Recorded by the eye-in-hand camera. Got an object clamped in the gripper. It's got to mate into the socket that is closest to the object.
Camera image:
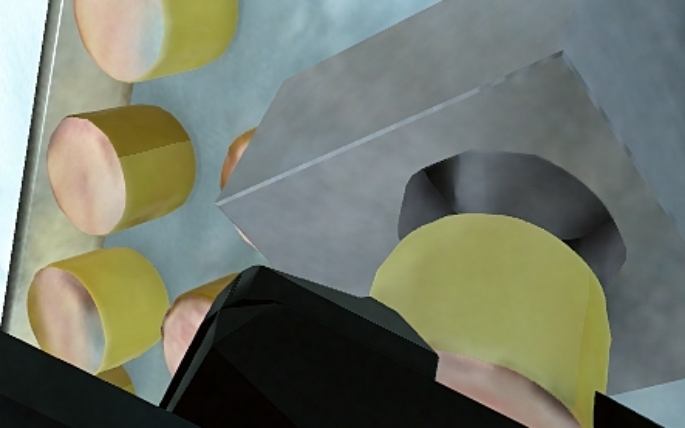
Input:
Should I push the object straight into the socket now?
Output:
Yes. It's lined up and straight, so push it straight in.
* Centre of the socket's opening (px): [508, 236]
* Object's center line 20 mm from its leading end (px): [474, 373]
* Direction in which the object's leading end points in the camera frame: [0.24, -0.65, 0.73]
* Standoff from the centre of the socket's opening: 11 mm
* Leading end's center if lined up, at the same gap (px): [498, 280]
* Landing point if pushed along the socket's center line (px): [508, 238]
